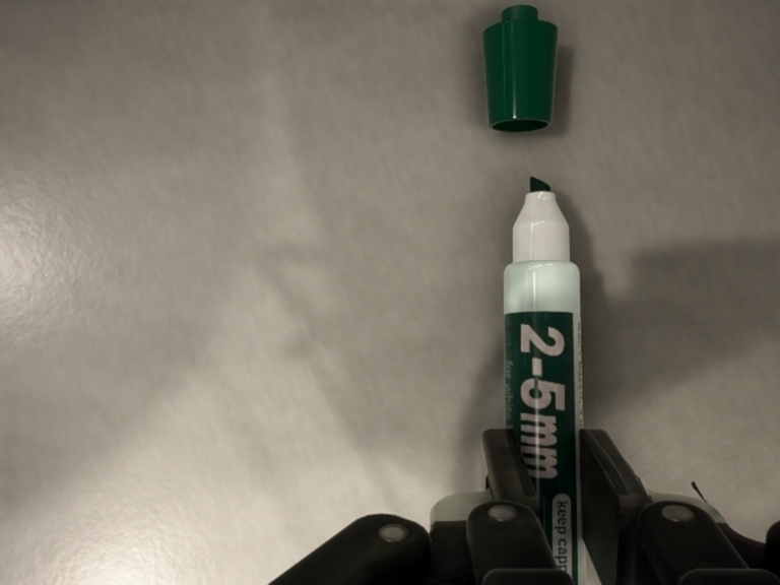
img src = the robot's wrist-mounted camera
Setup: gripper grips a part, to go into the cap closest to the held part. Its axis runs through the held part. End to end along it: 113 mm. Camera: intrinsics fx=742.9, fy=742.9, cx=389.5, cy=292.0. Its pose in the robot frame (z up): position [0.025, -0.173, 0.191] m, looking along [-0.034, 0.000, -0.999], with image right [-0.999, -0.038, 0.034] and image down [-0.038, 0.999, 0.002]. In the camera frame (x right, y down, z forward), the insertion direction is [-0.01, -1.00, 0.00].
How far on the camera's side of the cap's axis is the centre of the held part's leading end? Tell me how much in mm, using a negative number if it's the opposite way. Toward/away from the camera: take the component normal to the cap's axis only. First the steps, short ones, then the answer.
Leading end at [536, 176], cap at [520, 125]
Gap along the axis ≈ 13.2 mm
Pushed straight in, it lands at [535, 120]
Its miss has a component of 4.3 px closer to the camera
Scale that way ≈ 0.91 px/mm
Offset = 4.3 / 0.91 = 4.7 mm
Final answer: 4.7
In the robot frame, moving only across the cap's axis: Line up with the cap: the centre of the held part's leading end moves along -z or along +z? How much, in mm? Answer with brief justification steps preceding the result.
Move right ≈ -3.7 mm, along [-0.98, -0.04, 0.22]
Move farther from the camera ≈ 4.7 mm, along [-0.22, -0.01, -0.98]
z: -3.7 × 0.22 + 4.7 × -0.98 = -5.4 mm
Final answer: -z, 5.4 mm
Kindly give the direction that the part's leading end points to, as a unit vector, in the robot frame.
[0.02, -0.99, -0.13]
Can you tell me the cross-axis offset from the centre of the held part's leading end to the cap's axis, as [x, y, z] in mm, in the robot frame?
[2.6, 0.1, -5.4]
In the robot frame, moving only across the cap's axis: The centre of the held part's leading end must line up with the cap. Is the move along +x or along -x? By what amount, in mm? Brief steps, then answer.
Move right ≈ -3.7 mm, along [-0.98, -0.04, 0.22]
Move farther from the camera ≈ 4.7 mm, along [-0.22, -0.01, -0.98]
x: -3.7 × -0.98 + 4.7 × -0.22 = 2.6 mm
Final answer: +x, 2.6 mm
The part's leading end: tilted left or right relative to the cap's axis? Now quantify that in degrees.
0 degrees
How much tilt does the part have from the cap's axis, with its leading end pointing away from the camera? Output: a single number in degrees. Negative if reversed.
8
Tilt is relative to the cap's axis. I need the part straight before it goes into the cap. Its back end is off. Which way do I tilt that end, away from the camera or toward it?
Away from the camera.
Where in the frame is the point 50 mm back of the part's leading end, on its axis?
[538, 386]
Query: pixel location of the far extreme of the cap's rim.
[520, 131]
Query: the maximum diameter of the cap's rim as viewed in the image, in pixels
55 px
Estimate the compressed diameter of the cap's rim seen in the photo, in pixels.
12 px
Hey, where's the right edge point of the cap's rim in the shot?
[548, 124]
